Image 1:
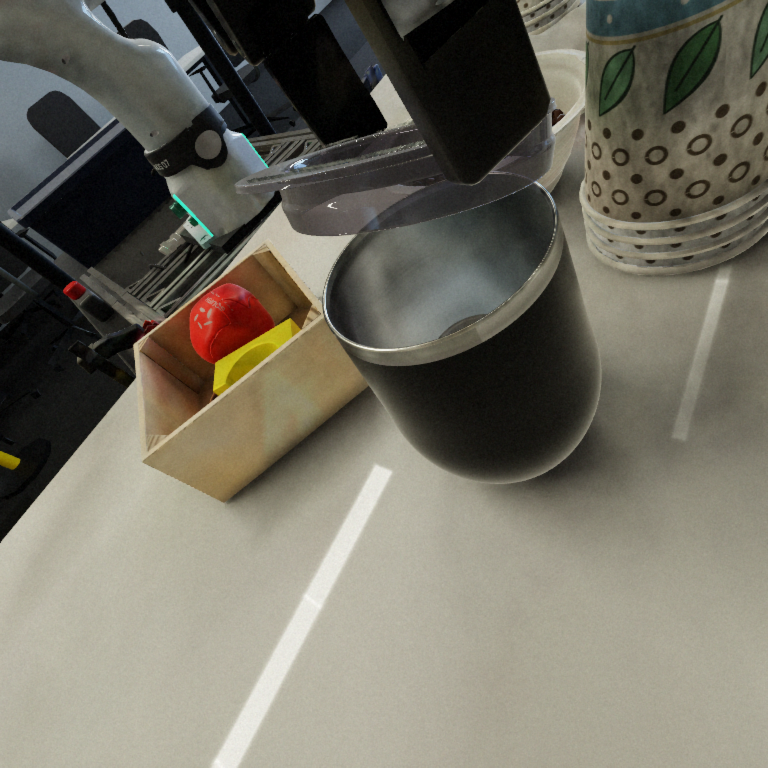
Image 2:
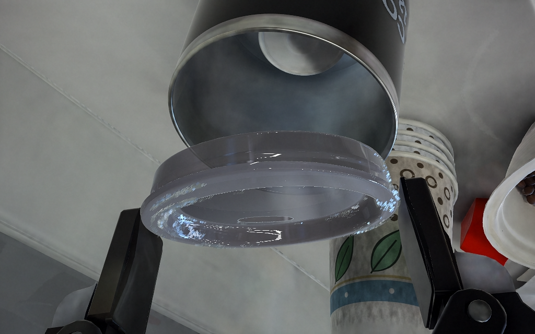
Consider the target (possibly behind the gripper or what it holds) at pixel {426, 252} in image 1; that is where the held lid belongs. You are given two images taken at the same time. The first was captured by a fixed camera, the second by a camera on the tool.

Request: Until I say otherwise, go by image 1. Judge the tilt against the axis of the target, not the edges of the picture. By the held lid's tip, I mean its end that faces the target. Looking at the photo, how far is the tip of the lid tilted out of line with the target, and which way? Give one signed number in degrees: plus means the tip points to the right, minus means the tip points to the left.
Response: -16°
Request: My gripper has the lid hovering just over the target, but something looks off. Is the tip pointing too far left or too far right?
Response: Too far left.
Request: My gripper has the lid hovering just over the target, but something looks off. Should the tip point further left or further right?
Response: Further right.
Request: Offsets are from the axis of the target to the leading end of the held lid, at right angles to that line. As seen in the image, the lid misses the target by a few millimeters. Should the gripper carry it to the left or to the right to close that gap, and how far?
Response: To the left, 4 mm
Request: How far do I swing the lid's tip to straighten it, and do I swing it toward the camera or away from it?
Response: 16°, away from the camera
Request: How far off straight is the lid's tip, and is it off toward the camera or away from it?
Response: 16°, toward the camera
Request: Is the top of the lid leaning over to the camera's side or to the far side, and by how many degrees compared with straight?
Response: To the far side, 16 degrees.
